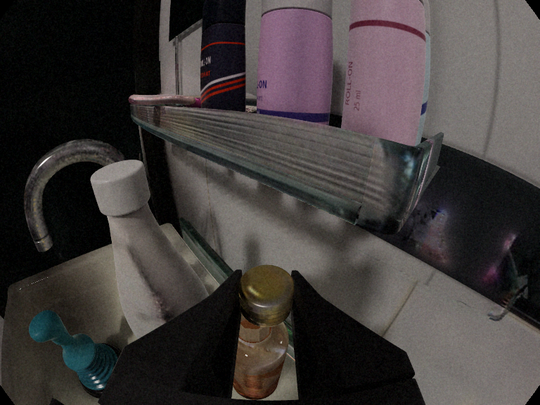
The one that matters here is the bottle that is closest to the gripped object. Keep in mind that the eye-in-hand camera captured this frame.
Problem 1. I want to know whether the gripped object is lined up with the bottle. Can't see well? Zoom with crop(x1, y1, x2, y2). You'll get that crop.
crop(210, 250, 310, 350)
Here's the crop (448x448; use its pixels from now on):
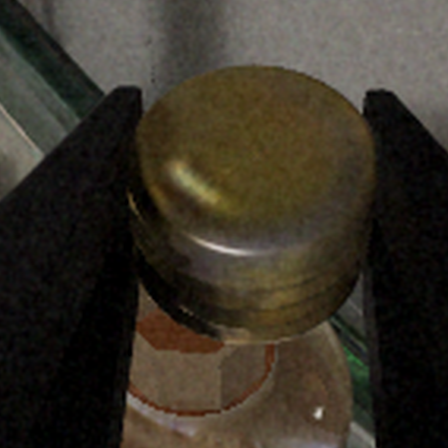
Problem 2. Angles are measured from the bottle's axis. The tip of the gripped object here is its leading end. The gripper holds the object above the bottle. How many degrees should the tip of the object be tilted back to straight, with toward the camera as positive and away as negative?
+5°
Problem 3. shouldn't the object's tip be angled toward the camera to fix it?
yes
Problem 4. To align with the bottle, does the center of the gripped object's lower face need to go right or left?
Left
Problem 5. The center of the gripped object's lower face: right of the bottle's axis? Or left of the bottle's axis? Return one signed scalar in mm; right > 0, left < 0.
7.2
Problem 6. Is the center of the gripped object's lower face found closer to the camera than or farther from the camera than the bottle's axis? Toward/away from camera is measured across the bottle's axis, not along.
Closer
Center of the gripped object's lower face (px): (248, 242)
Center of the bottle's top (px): (188, 296)
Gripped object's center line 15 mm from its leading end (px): (251, 168)
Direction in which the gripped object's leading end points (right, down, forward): [-0.04, 0.83, 0.55]
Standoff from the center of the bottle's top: 17.3 mm
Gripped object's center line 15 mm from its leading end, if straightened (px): (250, 159)
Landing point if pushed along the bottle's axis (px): (246, 318)
